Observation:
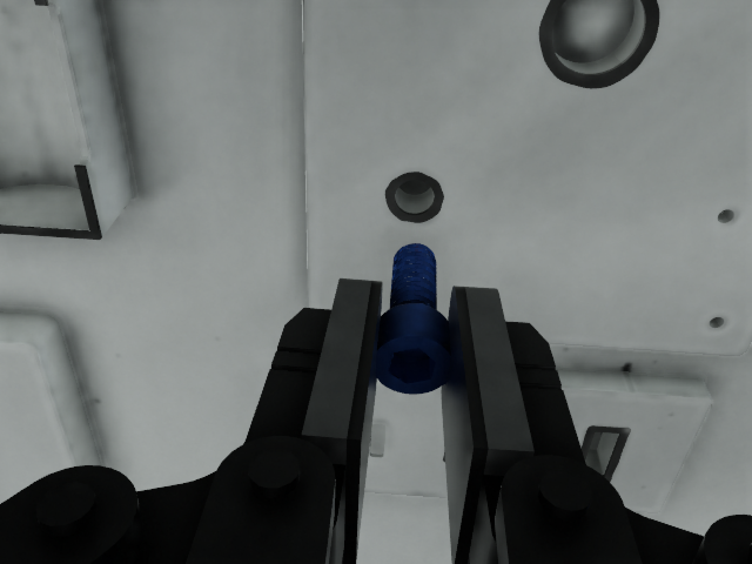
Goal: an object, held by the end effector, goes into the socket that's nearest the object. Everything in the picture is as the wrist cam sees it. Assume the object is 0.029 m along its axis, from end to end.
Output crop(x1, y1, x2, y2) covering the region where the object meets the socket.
crop(240, 100, 530, 390)
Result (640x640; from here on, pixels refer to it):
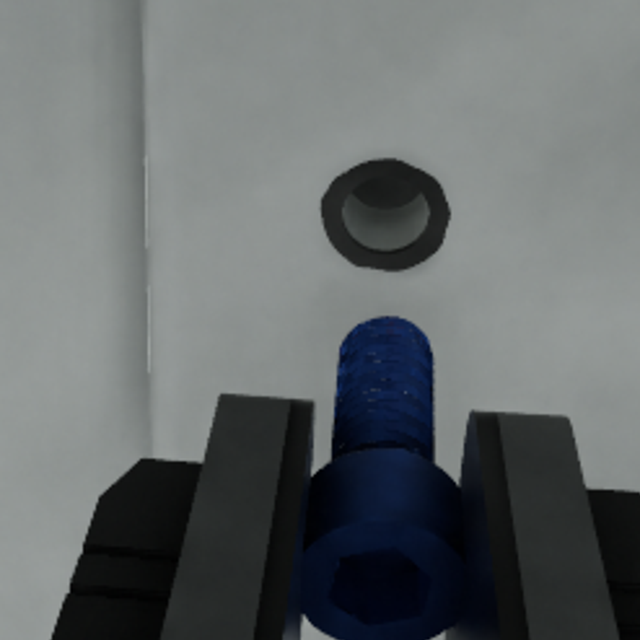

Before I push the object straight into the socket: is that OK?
Yes. It's lined up and straight, so push it straight in.

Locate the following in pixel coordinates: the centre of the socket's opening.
x=385, y=216

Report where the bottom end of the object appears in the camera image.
x=386, y=355

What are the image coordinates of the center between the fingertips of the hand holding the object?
x=381, y=568

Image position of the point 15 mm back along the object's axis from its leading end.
x=384, y=466

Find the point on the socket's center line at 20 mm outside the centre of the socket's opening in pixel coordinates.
x=384, y=321

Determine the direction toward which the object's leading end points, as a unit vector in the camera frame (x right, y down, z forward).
[0.06, -0.60, 0.80]

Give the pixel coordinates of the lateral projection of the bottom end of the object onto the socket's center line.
x=383, y=357

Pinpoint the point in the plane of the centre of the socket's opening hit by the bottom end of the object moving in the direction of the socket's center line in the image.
x=388, y=214

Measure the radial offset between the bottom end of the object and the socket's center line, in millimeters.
0.3 mm
